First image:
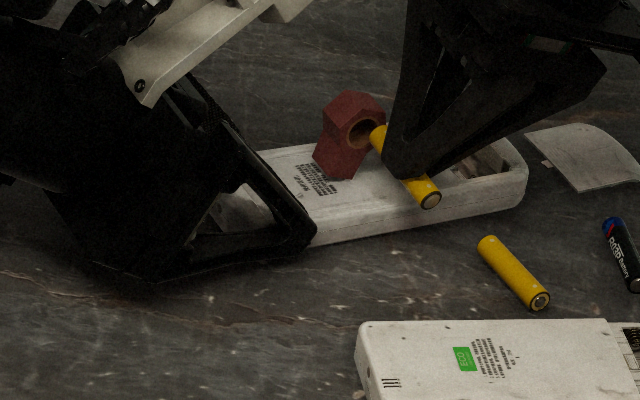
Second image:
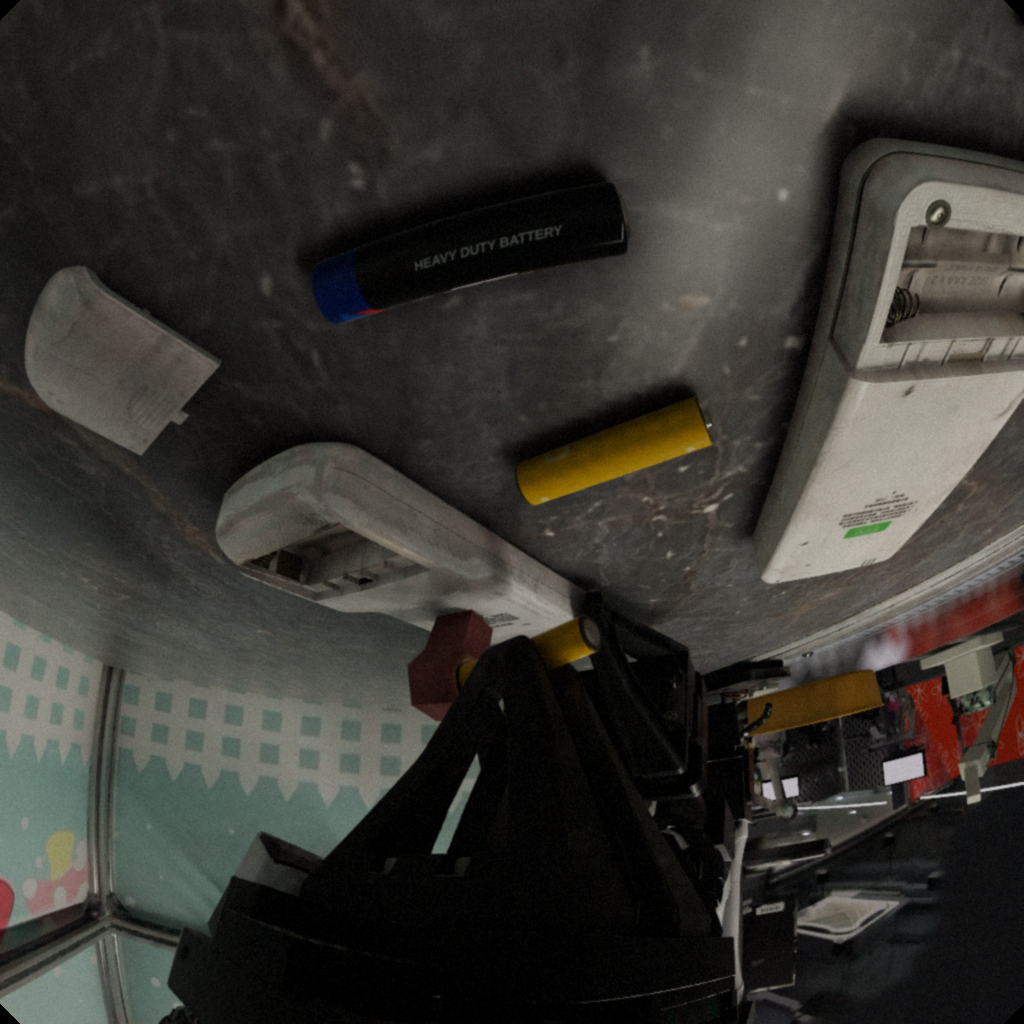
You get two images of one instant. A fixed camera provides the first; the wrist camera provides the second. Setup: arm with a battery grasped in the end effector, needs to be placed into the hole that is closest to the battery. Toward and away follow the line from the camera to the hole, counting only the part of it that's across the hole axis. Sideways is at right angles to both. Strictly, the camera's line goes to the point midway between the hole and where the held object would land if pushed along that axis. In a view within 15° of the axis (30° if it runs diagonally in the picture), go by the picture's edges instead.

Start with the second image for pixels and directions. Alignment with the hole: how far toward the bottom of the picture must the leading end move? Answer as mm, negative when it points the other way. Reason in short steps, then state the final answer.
Leading end at (467, 681), hole at (469, 679)
Gap along the axis ≈ 3.1 mm
Pushed straight in, it lands at (459, 682)
Its miss has a component of 1.7 px toward the bottom of the picture
Scale that way ≈ 3.24 px/mm
Offset = 1.7 / 3.24 = 0.5 mm
=> -0.5
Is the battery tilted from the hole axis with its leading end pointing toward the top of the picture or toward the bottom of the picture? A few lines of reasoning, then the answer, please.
Leading end at (467, 681)
30 mm back along its center line: (550, 649)
If it were straight, that would be at (557, 670)
The difference has a component of 21.2 px toward the top of the picture
At about 3.73 px/mm, that's 21.2 / 3.73 = 5.7 mm
Its back end leans asin(5.7 / 30) = 11° that way, so its leading end points toward the bottom of the picture
=> down
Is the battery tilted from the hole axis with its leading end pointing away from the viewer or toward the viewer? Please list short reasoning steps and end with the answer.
If it were straight, the battery would be seen about 53° from end-on
It's seen about 51° from end-on
Its back end leans 53 - 51 = 2° toward the viewer, so its leading end points away from the viewer
=> away
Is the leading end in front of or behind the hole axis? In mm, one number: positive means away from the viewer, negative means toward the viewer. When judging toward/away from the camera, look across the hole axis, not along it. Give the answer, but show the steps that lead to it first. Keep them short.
The second image: leading end at (467, 681), hole at (469, 679)
The first image: leading end at (377, 131), hole at (363, 132)
Let g be the gap along the axis, d the offset away from the second image's camera, and s the offset downward in the second image
s ≈ 0.5 mm
In the second image it looks -0.6 mm out along the axis: 0.8 g + 0.6 d = -0.6
In the first image it looks 3.7 mm out along the axis: 0.71 g - 0.35 d - 0.61 s = 3.7
Solving: g = 3.1 mm, d = -5.1 mm
=> -5.1
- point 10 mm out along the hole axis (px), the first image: (374, 145)
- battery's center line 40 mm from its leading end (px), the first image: (428, 196)
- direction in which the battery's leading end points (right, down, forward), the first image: [-0.50, -0.67, 0.55]
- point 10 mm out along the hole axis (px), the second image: (495, 676)
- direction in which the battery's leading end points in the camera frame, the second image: [-0.78, 0.46, 0.43]
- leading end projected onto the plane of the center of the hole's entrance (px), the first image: (373, 127)
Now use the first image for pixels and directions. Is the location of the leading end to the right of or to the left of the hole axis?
right
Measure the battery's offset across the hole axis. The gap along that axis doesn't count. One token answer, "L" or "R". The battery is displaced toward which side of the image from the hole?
R
